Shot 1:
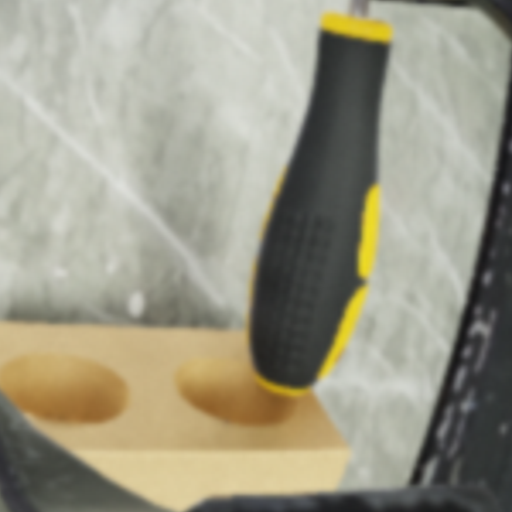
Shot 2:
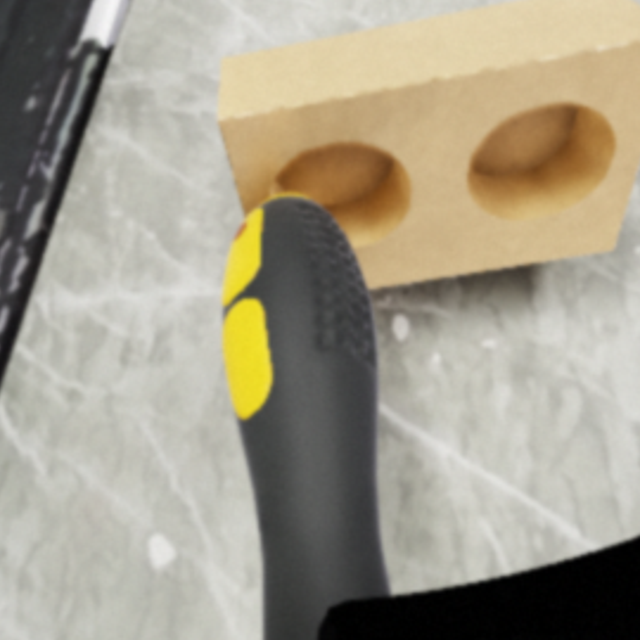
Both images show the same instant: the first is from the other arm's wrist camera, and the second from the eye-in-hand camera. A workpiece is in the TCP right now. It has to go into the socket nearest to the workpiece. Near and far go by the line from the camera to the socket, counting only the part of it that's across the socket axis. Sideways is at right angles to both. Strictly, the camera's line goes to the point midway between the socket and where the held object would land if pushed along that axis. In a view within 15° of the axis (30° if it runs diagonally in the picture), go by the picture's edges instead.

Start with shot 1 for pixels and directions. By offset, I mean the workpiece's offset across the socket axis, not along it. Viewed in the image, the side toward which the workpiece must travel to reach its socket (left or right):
Left
